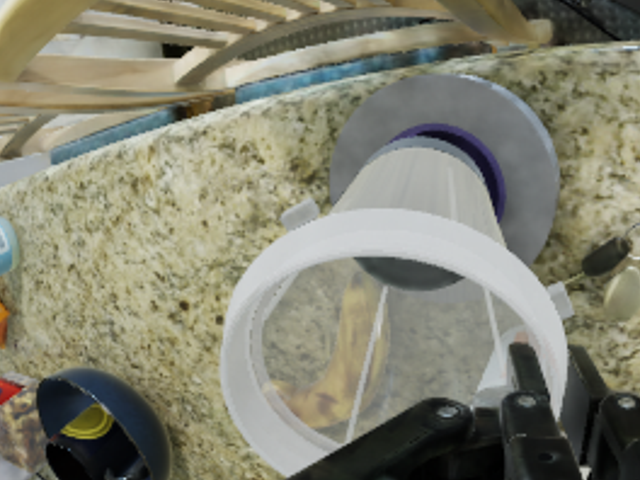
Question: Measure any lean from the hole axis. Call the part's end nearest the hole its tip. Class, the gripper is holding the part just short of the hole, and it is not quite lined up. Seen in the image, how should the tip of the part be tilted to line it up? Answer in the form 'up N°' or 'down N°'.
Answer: down 8°
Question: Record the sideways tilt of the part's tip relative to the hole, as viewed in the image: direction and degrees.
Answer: Left, 14°
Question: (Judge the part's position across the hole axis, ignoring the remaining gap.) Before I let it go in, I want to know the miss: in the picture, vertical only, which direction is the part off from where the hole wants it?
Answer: Up
